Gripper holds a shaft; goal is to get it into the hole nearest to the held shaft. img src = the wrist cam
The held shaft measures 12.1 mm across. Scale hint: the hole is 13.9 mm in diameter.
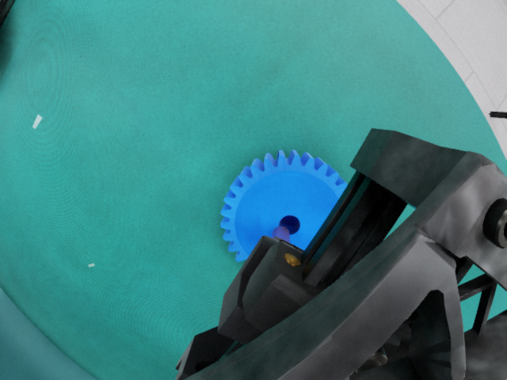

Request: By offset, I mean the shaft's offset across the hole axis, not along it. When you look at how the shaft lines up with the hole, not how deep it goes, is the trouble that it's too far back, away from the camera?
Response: Yes
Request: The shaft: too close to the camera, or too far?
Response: Too far
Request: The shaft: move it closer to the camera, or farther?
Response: Closer
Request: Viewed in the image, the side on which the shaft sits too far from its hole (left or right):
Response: Left
